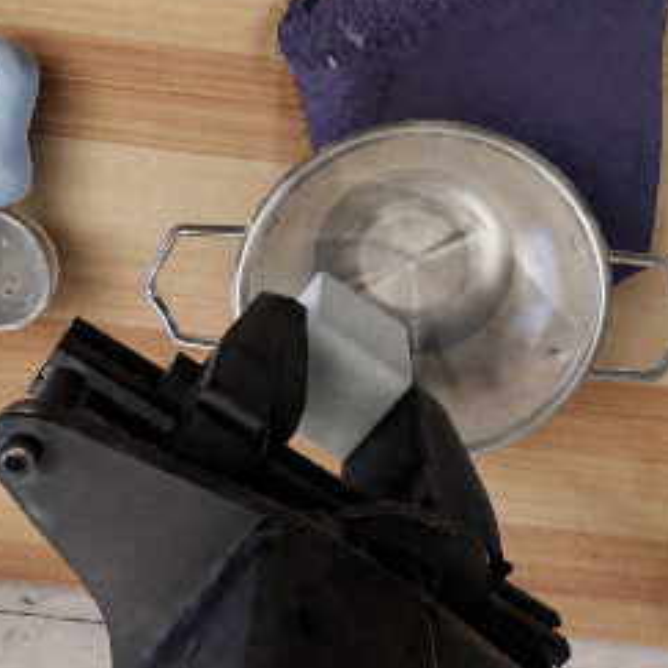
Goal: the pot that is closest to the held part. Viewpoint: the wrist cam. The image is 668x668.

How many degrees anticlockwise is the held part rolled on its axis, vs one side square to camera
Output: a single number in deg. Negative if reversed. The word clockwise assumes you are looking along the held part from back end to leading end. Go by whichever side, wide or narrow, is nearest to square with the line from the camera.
-34

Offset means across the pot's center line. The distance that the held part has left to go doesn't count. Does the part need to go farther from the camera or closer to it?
Farther from the camera, by 7.0 mm.

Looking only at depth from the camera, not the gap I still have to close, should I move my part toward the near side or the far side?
Toward the far side.

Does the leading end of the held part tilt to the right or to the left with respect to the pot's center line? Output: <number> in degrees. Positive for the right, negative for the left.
0

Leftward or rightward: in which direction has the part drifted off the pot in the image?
Leftward

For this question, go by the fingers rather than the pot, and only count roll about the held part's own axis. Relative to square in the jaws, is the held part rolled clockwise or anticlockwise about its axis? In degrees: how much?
Clockwise, 1 degree
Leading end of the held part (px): (333, 335)
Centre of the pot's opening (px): (421, 308)
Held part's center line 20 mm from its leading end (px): (331, 382)
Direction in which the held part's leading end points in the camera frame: [0.02, -0.33, 0.94]
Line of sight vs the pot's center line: 27 degrees
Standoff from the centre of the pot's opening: 24.4 mm
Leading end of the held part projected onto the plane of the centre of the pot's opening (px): (334, 289)
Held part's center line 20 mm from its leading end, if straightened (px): (331, 383)
